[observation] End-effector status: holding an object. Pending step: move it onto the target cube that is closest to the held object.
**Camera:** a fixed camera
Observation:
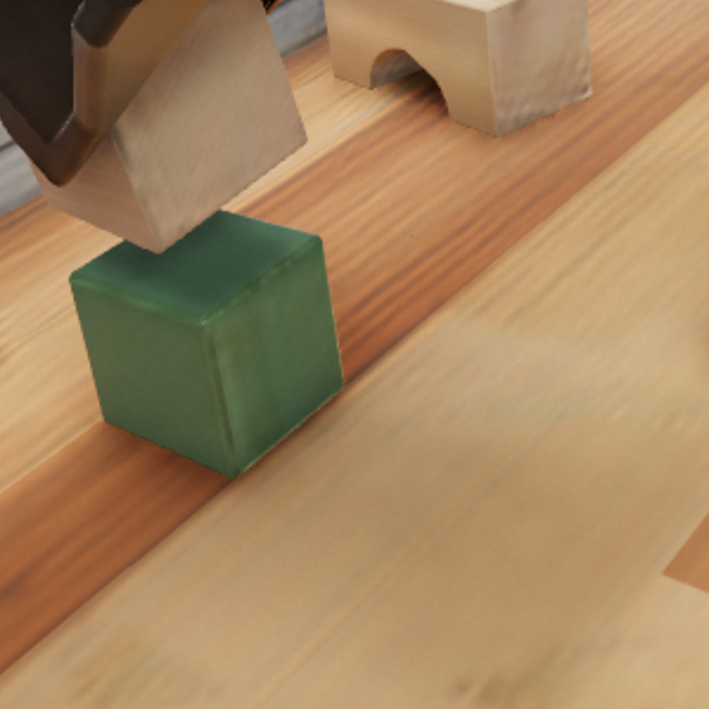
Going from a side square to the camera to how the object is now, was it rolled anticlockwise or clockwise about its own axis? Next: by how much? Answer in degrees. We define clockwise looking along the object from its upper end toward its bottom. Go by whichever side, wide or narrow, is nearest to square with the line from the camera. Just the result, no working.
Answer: Anticlockwise, 29°
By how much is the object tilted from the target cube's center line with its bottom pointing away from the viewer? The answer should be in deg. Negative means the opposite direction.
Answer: 5
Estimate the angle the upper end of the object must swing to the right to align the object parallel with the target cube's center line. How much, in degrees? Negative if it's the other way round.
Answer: 8
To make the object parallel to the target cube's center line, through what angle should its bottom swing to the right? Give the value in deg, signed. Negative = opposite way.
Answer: -8
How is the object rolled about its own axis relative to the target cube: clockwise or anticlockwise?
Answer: Clockwise
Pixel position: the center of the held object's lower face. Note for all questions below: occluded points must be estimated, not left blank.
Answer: (176, 176)
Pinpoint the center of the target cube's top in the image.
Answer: (193, 253)
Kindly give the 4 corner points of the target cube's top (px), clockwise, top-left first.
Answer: (62, 273), (187, 196), (326, 232), (201, 322)
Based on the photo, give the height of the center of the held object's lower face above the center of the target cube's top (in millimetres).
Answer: 13 mm
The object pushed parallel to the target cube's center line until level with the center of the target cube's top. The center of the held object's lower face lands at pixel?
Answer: (191, 253)
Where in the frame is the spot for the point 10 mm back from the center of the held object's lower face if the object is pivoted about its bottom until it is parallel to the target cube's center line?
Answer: (164, 115)
